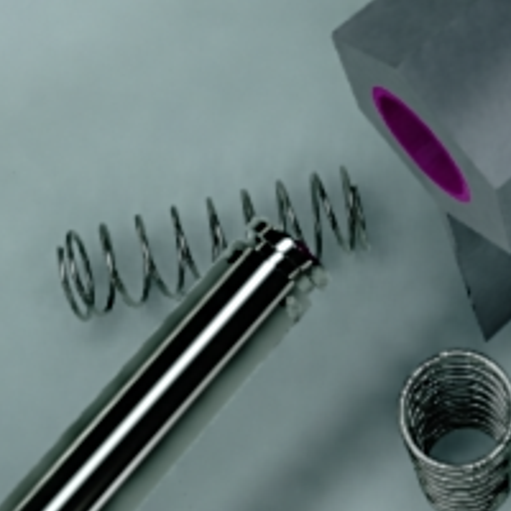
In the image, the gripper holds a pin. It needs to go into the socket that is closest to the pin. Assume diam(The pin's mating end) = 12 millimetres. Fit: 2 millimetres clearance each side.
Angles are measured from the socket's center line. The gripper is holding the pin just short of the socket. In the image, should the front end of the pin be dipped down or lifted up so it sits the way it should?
down
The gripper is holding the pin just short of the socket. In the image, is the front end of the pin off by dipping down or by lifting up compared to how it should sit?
up
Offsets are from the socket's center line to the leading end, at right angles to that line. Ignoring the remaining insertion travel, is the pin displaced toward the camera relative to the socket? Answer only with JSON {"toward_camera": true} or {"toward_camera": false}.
{"toward_camera": true}
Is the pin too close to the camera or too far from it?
Too close
